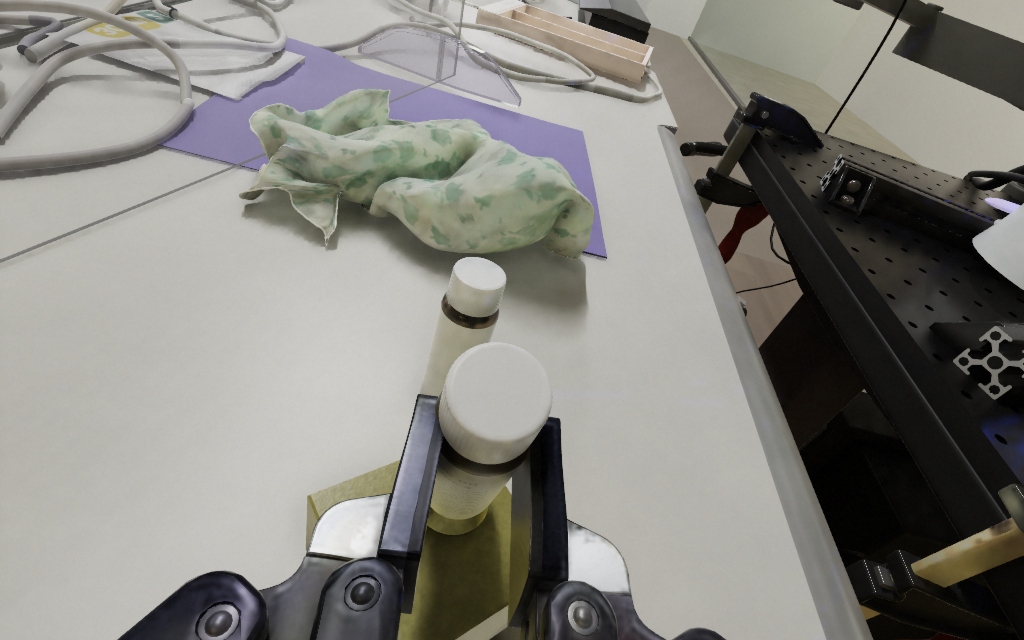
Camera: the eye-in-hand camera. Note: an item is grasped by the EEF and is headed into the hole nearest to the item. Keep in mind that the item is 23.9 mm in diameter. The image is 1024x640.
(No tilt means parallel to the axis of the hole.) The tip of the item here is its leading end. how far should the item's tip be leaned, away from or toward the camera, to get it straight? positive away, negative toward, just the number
-19.0°

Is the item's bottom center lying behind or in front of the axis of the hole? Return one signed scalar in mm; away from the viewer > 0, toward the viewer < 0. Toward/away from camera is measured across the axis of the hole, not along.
1
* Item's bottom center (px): [458, 481]
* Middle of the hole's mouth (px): [451, 497]
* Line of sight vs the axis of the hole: 30.7 degrees
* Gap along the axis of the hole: 10 mm
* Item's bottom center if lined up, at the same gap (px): [457, 482]
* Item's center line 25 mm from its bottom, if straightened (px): [476, 435]
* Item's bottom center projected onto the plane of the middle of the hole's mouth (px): [452, 496]
